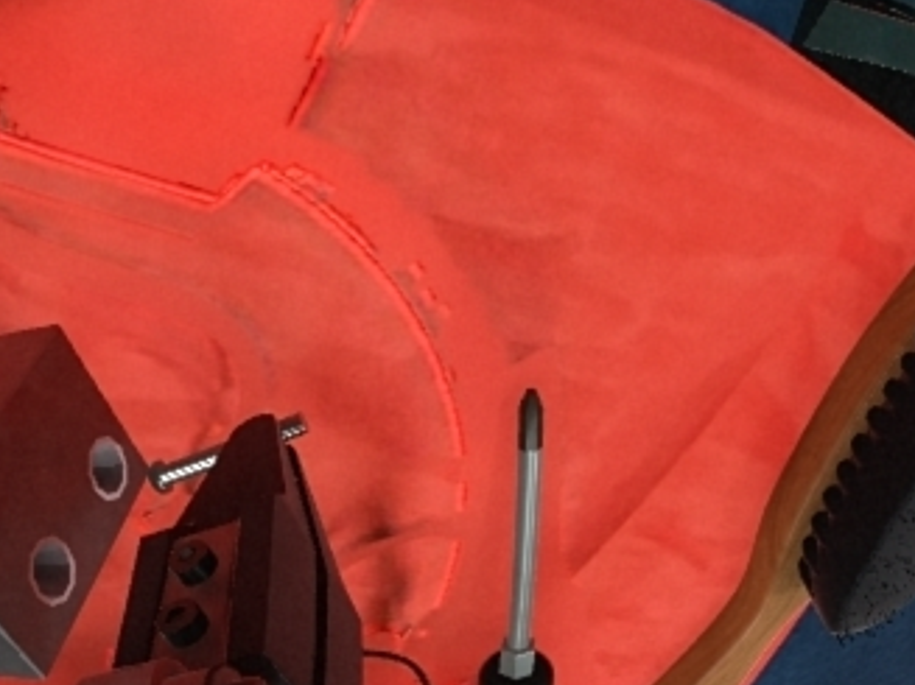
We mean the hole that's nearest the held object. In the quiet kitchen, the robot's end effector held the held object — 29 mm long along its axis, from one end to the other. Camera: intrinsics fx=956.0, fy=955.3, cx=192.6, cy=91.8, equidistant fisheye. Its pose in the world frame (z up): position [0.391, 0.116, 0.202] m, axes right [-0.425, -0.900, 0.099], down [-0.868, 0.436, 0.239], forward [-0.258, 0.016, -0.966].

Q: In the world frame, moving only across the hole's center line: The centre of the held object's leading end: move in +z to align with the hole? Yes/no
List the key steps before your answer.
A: Move down in the image ≈ -2.9 mm, along [-0.75, 0.29, 0.60]
Move away from the camera ≈ -0.1 mm, along [-0.66, -0.33, -0.67]
z: -2.9 × 0.6 + -0.1 × -0.67 = -1.7 mm
=> No

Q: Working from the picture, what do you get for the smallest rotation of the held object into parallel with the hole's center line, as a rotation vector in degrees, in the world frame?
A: [-16, -2, -3]

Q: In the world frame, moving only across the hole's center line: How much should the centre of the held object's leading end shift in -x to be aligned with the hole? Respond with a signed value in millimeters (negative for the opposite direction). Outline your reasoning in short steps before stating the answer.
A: Move down in the image ≈ -2.9 mm, along [-0.75, 0.29, 0.60]
Move away from the camera ≈ -0.1 mm, along [-0.66, -0.33, -0.67]
x: -2.9 × -0.75 + -0.1 × -0.66 = 2.2 mm
=> -2.2

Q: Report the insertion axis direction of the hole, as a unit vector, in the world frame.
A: [0.00, 0.90, -0.43]

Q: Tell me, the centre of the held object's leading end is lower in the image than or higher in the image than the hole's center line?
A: Lower

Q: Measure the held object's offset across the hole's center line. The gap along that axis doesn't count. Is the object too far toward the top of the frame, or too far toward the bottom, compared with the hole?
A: Too far toward the bottom

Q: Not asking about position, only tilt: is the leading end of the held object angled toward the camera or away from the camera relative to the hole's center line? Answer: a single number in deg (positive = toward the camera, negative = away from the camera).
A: 10

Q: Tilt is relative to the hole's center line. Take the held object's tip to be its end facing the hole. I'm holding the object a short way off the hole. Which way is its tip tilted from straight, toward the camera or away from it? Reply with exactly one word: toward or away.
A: toward

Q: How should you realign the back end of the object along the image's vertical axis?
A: Tilt it down

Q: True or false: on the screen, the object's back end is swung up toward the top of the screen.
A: True

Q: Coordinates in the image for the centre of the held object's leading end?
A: (152, 480)

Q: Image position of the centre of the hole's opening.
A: (108, 468)

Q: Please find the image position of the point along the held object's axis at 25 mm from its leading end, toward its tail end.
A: (283, 430)

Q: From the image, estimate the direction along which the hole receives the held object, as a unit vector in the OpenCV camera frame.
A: [-0.85, 0.29, 0.43]

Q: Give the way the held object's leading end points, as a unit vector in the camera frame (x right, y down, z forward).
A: [-0.88, 0.44, 0.19]

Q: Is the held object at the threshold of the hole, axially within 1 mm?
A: No

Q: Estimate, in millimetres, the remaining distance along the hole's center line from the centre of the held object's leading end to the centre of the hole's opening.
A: 9.1 mm

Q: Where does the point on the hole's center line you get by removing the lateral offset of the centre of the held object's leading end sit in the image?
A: (150, 463)

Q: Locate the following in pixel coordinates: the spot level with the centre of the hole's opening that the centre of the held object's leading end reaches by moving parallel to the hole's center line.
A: (110, 484)

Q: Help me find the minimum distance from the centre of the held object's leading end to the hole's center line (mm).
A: 2.9 mm
